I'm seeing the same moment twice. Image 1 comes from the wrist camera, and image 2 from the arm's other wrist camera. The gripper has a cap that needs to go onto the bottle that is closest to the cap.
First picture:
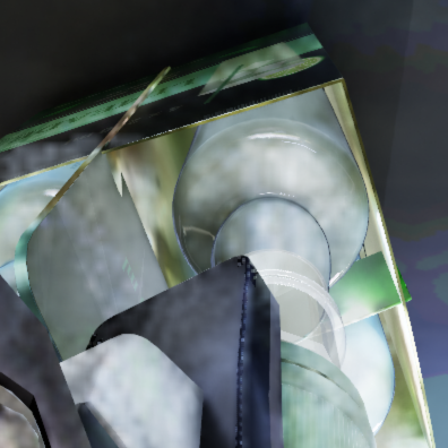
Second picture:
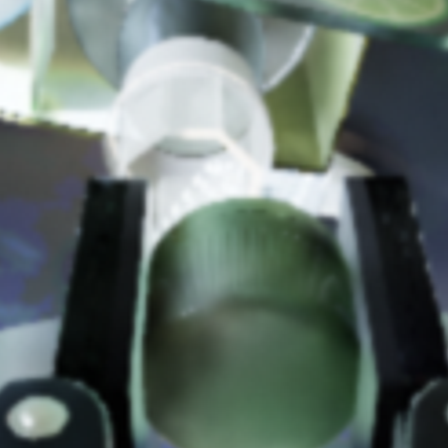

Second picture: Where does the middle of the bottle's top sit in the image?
[186, 191]

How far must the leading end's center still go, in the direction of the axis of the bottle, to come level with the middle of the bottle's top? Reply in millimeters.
17.0 mm

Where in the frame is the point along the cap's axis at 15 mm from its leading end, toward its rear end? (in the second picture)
[250, 361]

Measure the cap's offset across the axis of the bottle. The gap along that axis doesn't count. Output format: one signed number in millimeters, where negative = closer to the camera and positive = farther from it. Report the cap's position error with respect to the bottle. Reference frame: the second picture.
2.4

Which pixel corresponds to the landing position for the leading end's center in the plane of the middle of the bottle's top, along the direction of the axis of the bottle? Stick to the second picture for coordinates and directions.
[244, 206]

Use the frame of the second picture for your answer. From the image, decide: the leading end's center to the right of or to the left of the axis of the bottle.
right

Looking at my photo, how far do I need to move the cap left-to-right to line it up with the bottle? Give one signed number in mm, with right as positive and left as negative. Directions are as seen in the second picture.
-7.7 mm

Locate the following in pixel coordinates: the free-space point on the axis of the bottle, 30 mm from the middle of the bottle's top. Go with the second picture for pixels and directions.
[181, 340]

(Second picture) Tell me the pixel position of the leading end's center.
[247, 285]

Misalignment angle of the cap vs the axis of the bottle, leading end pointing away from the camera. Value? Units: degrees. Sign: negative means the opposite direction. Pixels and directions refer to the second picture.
+4.0

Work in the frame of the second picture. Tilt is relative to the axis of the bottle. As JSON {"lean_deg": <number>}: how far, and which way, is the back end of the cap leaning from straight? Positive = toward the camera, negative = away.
{"lean_deg": 4.0}

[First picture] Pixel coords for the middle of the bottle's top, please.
[273, 387]

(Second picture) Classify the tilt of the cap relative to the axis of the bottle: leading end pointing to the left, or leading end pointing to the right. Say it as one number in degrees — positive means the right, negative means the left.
+0.6

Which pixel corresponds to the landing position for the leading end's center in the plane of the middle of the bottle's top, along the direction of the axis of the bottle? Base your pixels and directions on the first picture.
[262, 342]

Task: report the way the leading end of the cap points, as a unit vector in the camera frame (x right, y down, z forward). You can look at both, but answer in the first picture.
[0.11, -0.39, 0.91]

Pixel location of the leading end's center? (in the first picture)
[261, 424]

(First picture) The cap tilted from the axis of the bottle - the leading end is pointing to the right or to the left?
right

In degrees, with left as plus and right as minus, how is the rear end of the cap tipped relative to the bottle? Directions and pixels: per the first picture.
+3.2°
